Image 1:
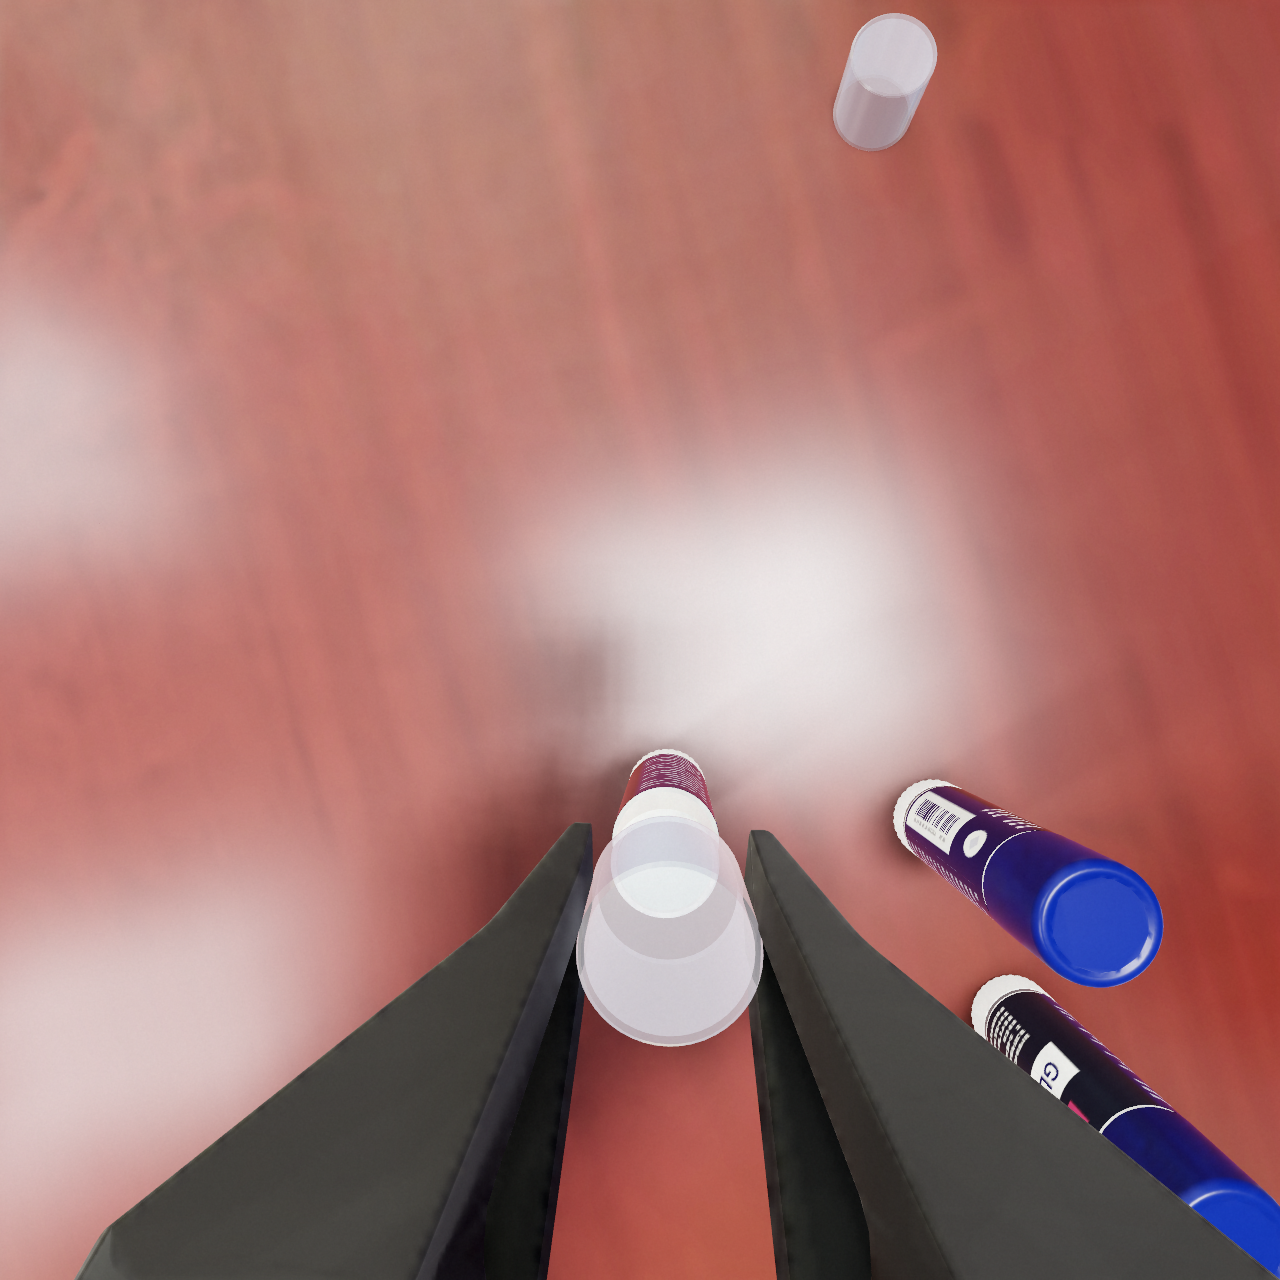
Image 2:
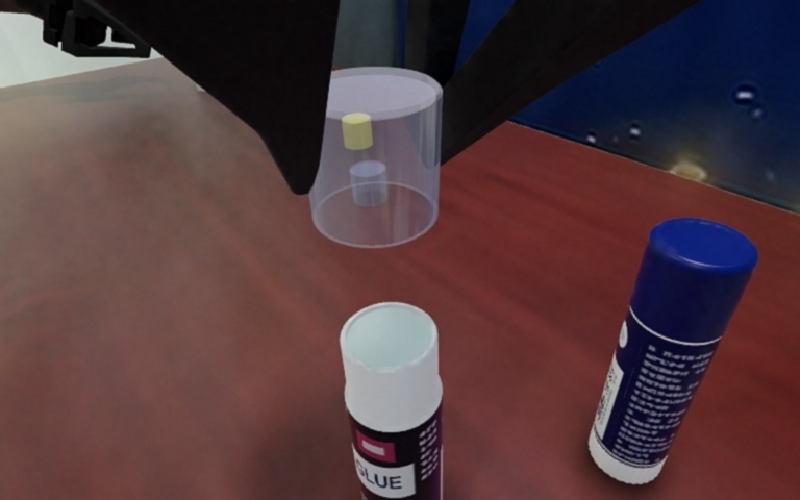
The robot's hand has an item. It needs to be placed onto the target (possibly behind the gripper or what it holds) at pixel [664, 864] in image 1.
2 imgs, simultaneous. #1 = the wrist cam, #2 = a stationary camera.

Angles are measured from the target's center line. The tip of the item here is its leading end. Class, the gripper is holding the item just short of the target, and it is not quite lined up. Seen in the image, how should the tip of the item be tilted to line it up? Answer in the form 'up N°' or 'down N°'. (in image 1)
down 2°
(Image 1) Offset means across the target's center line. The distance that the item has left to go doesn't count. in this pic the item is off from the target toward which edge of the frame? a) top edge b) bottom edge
a
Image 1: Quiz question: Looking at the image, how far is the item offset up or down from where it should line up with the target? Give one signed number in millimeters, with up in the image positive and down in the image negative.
+4.0 mm
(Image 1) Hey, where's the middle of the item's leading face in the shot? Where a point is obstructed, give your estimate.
(667, 890)
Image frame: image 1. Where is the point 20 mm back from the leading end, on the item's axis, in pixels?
(669, 941)
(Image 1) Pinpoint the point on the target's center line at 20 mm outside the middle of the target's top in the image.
(664, 895)
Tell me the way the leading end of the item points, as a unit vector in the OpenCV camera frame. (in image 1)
[0.02, -0.02, 1.00]
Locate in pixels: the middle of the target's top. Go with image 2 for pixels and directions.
(388, 333)
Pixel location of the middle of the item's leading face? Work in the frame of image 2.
(375, 211)
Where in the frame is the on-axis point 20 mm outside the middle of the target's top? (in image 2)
(382, 263)
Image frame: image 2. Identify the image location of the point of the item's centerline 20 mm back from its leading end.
(370, 114)
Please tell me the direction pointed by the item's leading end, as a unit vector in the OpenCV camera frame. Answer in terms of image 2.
[0.02, 0.80, 0.59]
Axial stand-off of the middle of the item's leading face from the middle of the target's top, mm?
30.0 mm
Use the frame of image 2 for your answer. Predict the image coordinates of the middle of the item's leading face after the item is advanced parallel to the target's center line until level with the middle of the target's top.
(385, 321)
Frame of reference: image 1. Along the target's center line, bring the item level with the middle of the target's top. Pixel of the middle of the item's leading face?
(668, 844)
